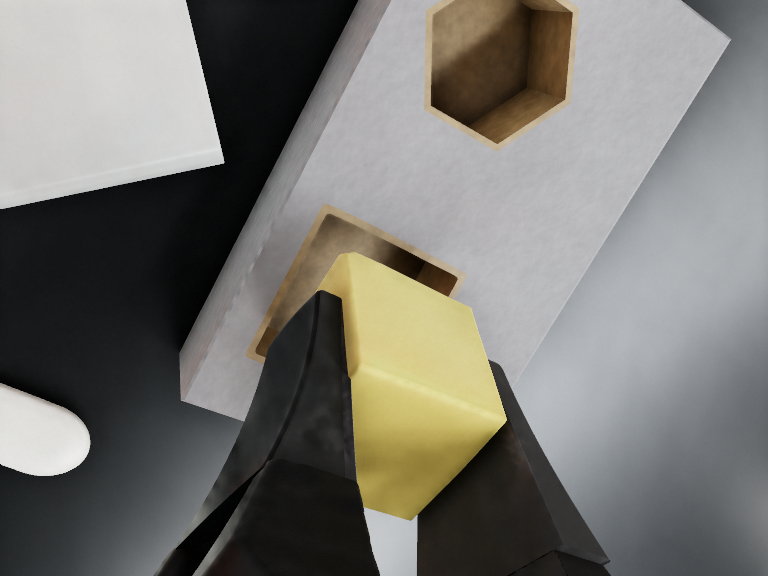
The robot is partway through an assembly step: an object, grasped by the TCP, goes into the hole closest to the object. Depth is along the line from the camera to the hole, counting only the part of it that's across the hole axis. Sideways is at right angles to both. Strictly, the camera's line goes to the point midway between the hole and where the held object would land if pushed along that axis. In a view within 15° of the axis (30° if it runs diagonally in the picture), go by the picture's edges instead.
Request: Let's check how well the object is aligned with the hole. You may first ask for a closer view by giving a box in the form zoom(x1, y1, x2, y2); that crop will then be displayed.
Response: zoom(120, 100, 500, 480)
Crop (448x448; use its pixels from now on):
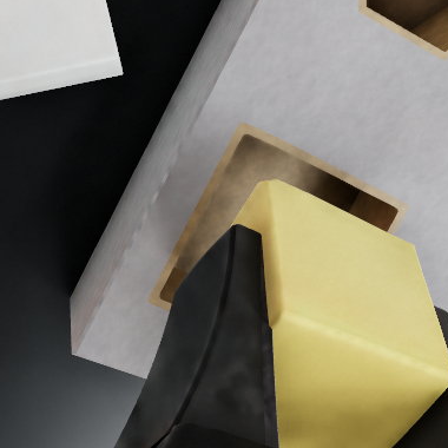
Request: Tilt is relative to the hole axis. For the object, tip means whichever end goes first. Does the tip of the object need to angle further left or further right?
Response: Further left
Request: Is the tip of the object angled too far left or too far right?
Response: Too far right
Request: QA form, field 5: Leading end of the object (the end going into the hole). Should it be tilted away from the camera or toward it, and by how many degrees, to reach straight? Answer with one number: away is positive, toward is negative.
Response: 9.6°
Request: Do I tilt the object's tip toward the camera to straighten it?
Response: No.
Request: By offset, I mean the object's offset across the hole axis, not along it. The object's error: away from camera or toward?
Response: Toward the camera.
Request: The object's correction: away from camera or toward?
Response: Away from the camera.
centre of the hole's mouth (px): [281, 253]
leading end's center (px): [295, 273]
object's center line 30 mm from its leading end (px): [313, 388]
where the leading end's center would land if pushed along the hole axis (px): [281, 249]
